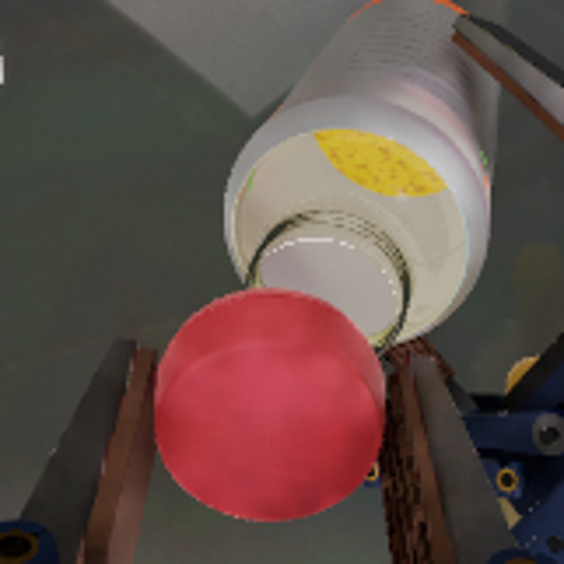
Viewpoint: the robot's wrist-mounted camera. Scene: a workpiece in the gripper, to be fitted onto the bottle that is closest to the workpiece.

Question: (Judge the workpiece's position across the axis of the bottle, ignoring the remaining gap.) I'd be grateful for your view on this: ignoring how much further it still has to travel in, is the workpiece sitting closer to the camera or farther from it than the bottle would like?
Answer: farther
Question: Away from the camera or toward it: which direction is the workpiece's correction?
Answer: Toward the camera.
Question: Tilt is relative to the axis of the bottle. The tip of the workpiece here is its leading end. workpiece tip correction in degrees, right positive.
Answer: 12
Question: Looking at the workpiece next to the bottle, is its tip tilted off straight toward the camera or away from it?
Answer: Its tip is tilted off away from the camera.
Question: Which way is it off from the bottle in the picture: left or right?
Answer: Left
